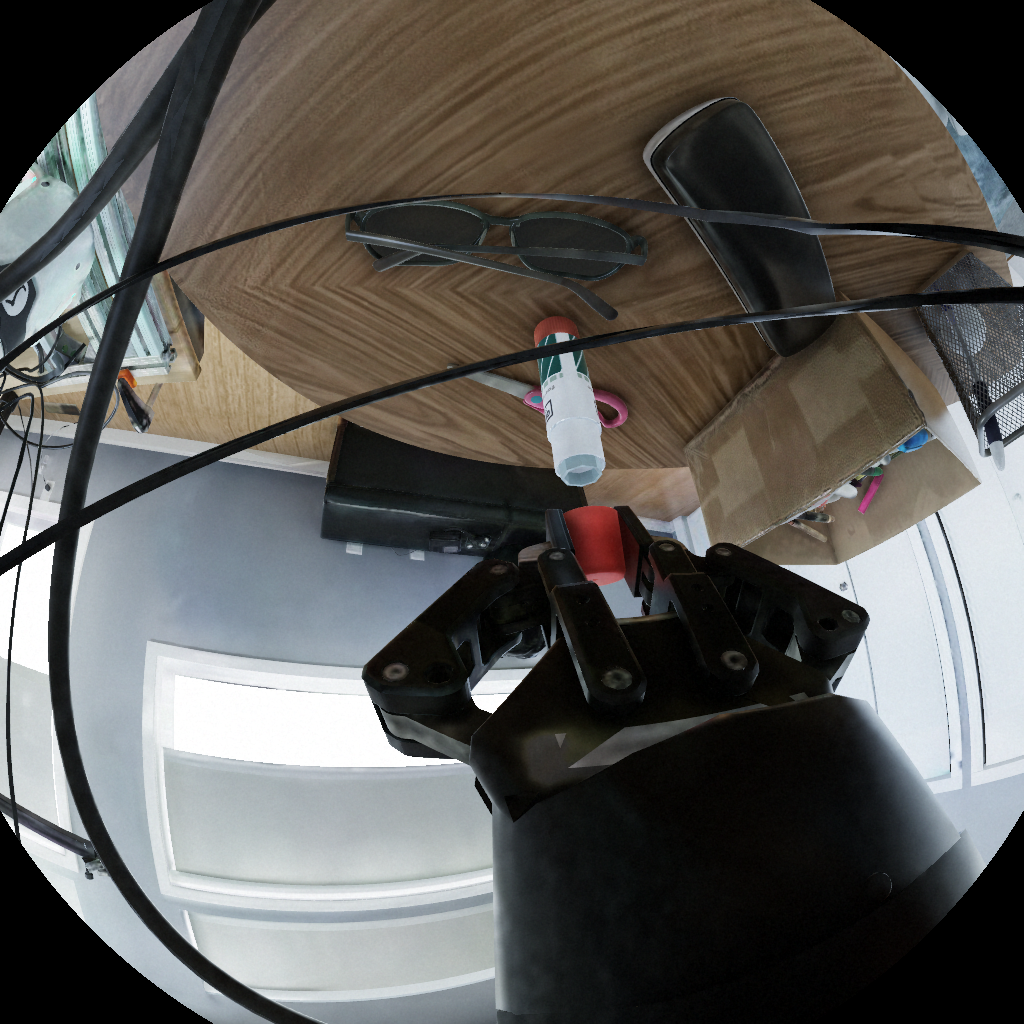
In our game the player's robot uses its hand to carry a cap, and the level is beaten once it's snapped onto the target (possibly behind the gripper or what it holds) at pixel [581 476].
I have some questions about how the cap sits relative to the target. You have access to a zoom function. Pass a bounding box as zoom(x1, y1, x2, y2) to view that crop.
zoom(460, 400, 680, 620)
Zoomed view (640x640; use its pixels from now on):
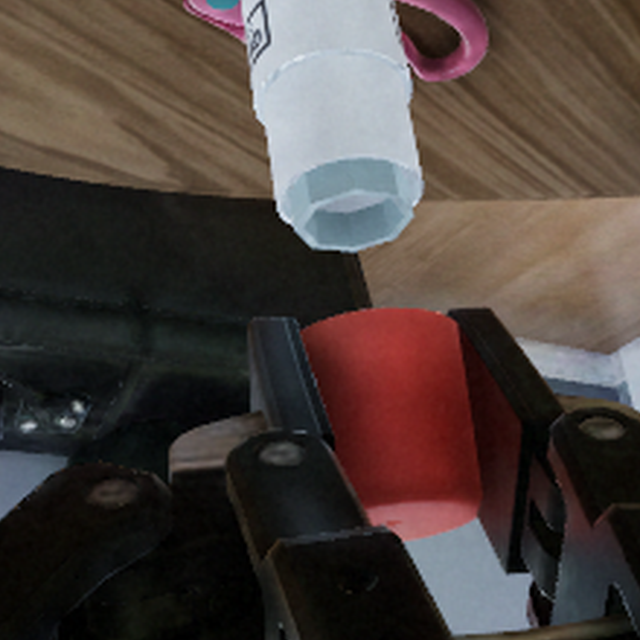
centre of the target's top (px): (353, 222)
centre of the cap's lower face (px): (371, 345)
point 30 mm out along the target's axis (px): (380, 400)
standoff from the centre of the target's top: 23 mm
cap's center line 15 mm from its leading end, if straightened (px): (384, 443)
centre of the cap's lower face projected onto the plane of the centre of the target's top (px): (350, 209)
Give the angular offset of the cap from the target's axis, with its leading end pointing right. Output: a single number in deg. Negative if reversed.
0
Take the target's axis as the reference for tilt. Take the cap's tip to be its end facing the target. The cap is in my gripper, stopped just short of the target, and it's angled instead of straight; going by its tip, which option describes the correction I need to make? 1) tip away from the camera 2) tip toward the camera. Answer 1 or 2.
1
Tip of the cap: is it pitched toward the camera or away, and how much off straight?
Toward, 2°
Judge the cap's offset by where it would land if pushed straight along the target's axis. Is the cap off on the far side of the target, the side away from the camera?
No
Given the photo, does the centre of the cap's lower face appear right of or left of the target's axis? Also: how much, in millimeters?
0 mm
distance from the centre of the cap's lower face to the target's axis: 4 mm
